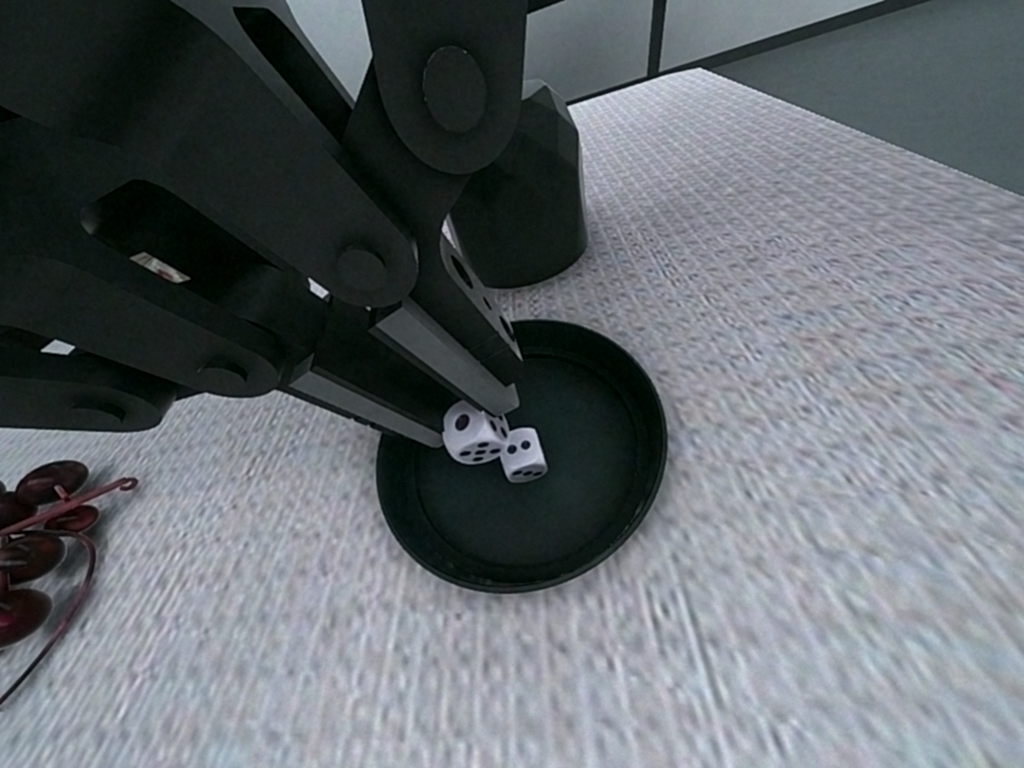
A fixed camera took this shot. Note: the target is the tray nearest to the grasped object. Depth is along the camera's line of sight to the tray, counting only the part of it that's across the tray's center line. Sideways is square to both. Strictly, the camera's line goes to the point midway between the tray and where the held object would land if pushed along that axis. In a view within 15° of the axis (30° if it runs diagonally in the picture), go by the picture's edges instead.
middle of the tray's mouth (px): (507, 418)
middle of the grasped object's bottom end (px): (489, 437)
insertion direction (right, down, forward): [0.23, 0.58, 0.78]
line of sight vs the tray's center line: 33°
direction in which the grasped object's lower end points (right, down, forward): [0.48, 0.44, 0.76]
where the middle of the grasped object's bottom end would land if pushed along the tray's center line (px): (495, 447)
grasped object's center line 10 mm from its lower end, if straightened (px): (476, 418)
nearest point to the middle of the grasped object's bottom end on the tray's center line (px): (502, 407)
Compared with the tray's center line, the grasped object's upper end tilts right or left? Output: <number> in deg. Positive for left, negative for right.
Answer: 16
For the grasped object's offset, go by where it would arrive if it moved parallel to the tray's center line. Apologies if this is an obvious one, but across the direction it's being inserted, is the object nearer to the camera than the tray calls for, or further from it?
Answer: nearer
